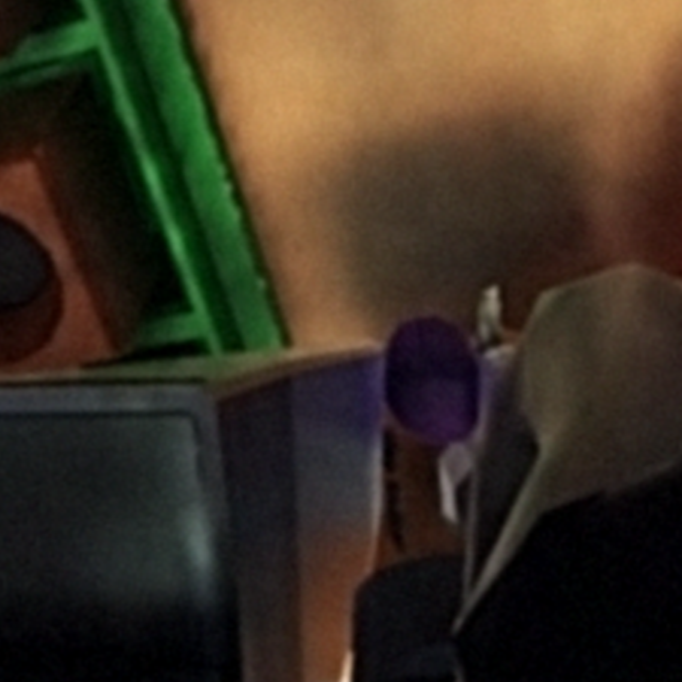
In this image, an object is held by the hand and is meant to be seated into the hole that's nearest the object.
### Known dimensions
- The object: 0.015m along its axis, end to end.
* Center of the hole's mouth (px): x=504, y=474
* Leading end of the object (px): x=452, y=427
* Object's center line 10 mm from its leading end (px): x=428, y=366
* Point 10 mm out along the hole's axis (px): x=489, y=436
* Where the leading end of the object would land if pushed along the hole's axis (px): x=468, y=464
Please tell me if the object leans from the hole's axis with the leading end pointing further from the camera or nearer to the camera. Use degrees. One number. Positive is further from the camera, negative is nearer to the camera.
-15.9
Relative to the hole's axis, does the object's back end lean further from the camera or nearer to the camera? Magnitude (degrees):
15.9 deg further
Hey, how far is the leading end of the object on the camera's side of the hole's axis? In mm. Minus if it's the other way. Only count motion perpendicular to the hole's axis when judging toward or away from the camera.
-3.3
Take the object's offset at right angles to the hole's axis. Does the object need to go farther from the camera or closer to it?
Closer to the camera, by 3.3 mm.
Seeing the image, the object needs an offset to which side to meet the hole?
The right
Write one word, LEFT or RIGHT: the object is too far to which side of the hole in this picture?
LEFT
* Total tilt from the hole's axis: 16.0 deg
